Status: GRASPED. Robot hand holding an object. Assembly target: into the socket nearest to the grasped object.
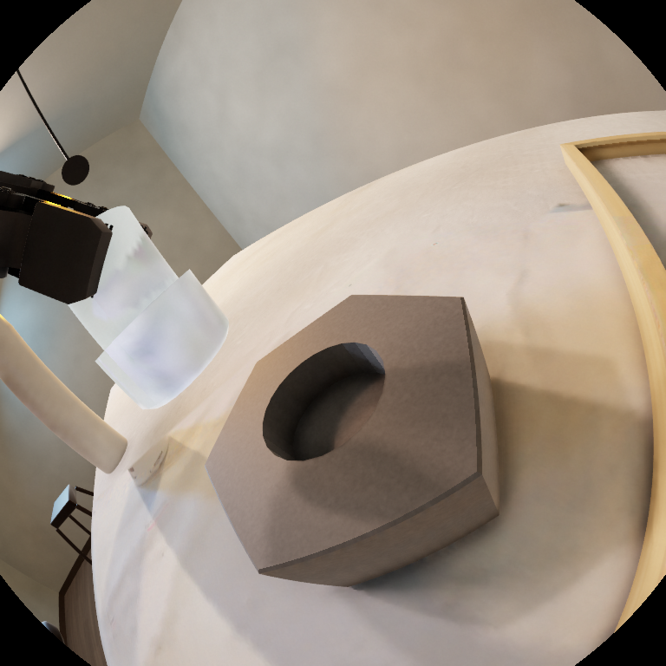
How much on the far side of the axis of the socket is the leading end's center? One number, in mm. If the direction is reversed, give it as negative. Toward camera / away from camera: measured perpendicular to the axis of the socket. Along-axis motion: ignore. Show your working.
Leading end at (186, 365), socket at (317, 395)
Gap along the axis ≈ 29.7 mm
Pushed straight in, it lands at (252, 422)
Its miss has a component of 31.4 px further from the camera
Scale that way ≈ 1.76 px/mm
Offset = 31.4 / 1.76 = 17.8 mm
Answer: 17.8

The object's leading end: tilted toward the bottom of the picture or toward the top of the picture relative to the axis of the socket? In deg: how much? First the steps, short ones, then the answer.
Leading end at (186, 365)
30 mm back along its center line: (118, 287)
If it were straight, that would be at (114, 291)
The difference has a component of 5.8 px toward the top of the picture
At about 3.56 px/mm, that's 5.8 / 3.56 = 1.6 mm
Its back end leans asin(1.6 / 30) = 3° that way, so its leading end points toward the bottom of the picture
Answer: 3° down

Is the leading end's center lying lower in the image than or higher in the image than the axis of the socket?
lower

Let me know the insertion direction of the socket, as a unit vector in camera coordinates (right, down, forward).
[0.54, 0.69, 0.48]

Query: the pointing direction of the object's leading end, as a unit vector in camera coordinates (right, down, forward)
[0.51, 0.73, 0.47]

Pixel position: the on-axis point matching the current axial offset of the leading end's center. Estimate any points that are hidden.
(247, 323)
